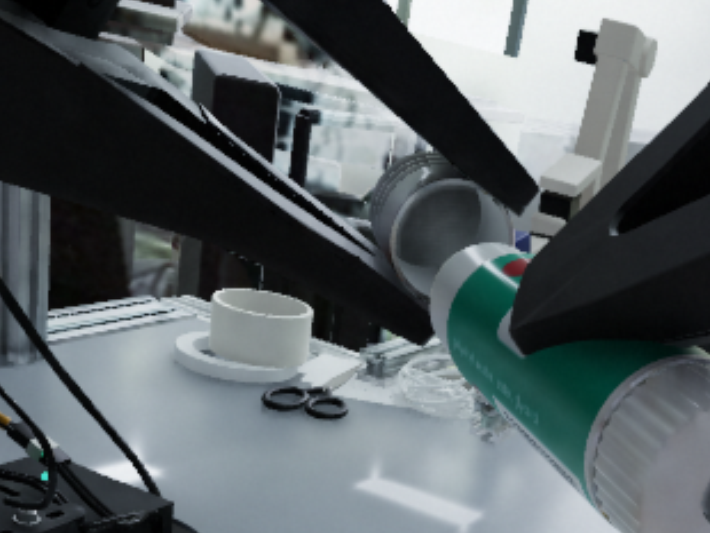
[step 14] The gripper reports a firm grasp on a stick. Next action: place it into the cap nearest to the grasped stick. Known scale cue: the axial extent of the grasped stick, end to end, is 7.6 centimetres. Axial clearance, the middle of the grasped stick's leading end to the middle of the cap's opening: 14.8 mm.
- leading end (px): (480, 298)
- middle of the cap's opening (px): (453, 243)
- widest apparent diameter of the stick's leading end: 110 px
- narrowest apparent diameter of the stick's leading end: 102 px
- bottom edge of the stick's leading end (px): (483, 351)
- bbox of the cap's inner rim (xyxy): [395, 184, 508, 300]
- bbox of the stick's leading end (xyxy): [427, 243, 531, 351]
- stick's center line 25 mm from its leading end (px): (540, 345)
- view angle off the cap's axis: 19.0°
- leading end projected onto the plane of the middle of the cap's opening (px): (458, 269)
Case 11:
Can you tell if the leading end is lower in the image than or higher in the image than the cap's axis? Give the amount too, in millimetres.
4.0 mm lower
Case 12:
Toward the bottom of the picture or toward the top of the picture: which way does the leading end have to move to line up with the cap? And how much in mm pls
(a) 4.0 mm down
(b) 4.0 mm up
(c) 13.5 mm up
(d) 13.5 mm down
b
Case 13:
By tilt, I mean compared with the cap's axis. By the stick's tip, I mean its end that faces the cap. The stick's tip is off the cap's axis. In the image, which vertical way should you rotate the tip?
Up
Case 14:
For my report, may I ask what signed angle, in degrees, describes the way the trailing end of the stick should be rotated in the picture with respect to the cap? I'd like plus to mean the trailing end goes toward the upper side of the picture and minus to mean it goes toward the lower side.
-3.4°
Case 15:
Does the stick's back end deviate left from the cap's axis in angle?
no
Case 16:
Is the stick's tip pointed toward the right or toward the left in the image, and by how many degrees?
Toward the left, 4.4°
